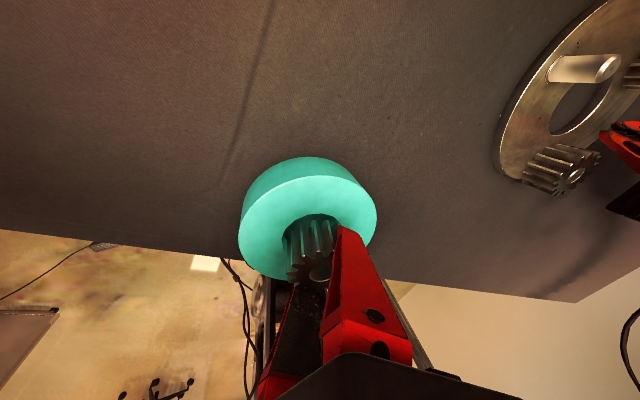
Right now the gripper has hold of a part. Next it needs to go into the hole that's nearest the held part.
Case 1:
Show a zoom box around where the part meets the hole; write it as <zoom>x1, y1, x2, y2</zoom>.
<zoom>250, 180, 370, 300</zoom>
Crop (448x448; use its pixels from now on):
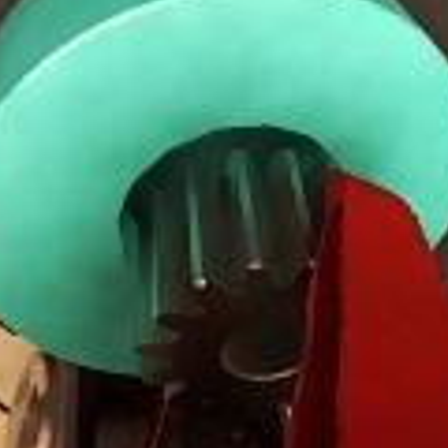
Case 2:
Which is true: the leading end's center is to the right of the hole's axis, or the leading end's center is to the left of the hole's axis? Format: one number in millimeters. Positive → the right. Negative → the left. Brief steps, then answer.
Leading end at (251, 230), hole at (235, 218)
Gap along the axis ≈ 2.4 mm
Pushed straight in, it lands at (248, 221)
Its miss has a component of 11.7 px to the right
Scale that way ≈ 5.27 px/mm
Offset = 11.7 / 5.27 = 2.2 mm
Answer: +2.2
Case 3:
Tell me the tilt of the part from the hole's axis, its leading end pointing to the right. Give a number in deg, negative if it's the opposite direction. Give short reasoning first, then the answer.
Leading end at (251, 230)
20 mm back along its center line: (265, 322)
If it were straight, that would be at (279, 318)
The difference has a component of 14.0 px to the left
At about 6.06 px/mm, that's 14.0 / 6.06 = 2.3 mm
Its tail end leans asin(2.3 / 20) = 7° that way, so its leading end points to the right
Answer: +7
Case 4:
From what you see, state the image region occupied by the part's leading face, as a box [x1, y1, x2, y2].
[137, 146, 361, 301]
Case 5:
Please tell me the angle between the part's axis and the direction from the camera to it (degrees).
49
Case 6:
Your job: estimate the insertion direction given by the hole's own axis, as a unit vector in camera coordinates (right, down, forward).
[-0.24, -0.55, 0.80]
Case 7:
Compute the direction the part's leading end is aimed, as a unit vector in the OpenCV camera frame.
[-0.13, -0.58, 0.81]
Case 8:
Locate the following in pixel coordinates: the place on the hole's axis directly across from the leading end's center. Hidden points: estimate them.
(238, 227)
